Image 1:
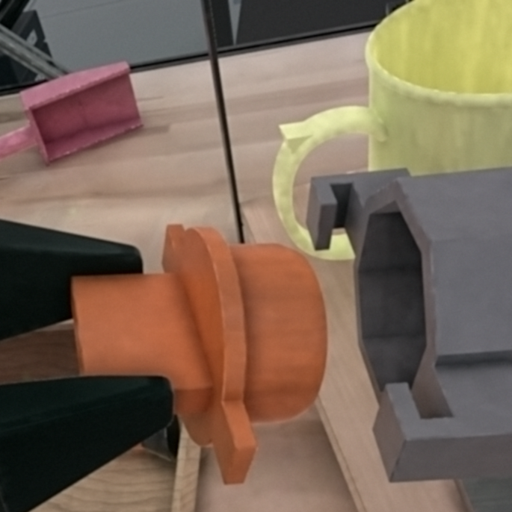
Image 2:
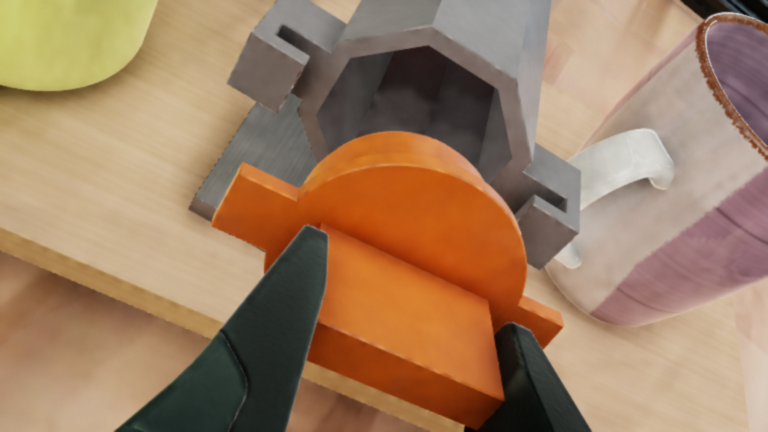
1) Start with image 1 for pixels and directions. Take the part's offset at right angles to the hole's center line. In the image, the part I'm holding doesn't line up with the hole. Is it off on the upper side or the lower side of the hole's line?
lower

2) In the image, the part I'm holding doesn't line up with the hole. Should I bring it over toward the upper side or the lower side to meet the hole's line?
upper

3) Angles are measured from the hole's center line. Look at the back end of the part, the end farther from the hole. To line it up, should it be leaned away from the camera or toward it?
Away

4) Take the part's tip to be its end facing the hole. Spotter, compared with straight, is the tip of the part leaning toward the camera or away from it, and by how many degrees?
Away from the camera, 12.9°

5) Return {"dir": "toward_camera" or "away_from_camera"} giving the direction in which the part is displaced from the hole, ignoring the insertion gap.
{"dir": "away_from_camera"}

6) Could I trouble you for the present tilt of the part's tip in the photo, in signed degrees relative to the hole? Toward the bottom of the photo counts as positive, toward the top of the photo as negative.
+1.5°

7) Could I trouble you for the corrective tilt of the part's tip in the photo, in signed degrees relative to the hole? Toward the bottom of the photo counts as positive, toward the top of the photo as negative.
-1.5°

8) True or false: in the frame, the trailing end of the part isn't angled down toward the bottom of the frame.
True
